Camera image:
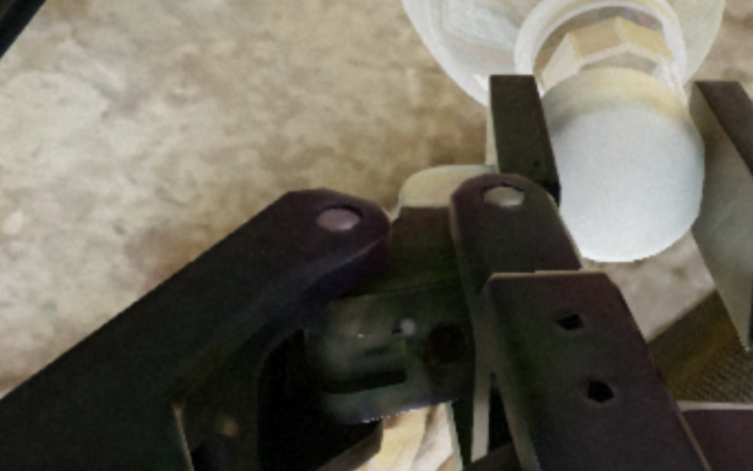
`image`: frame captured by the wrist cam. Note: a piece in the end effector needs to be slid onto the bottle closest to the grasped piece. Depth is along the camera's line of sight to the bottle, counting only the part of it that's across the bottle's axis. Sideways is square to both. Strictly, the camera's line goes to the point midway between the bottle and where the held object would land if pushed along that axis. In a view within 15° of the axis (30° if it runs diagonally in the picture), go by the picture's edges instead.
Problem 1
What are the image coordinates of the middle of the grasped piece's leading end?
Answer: (607, 150)

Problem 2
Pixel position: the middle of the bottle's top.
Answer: (619, 103)

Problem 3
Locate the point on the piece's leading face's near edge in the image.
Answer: (577, 72)

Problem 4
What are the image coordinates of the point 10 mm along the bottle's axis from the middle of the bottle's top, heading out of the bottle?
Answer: (634, 142)

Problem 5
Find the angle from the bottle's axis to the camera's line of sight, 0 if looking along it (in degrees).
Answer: 37

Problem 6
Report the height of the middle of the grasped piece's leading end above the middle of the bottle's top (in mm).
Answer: 5.7

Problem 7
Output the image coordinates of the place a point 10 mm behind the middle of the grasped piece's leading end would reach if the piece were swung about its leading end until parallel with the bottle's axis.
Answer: (622, 193)

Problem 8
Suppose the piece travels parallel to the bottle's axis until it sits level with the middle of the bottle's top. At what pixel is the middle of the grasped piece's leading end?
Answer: (599, 128)

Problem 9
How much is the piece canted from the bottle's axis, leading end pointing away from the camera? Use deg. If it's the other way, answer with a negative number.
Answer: +14

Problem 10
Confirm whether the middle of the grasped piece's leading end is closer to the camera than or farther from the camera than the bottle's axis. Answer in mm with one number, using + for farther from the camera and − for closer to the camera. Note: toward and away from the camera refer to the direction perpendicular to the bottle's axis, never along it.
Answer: +3.3

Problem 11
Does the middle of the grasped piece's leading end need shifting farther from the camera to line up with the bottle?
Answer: no

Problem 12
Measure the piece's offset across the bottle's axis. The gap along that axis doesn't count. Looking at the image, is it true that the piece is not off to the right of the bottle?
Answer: Yes

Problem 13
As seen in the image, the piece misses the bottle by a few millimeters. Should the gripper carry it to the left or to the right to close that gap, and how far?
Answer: To the right, 4.2 mm

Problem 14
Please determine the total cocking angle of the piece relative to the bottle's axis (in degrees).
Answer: 14
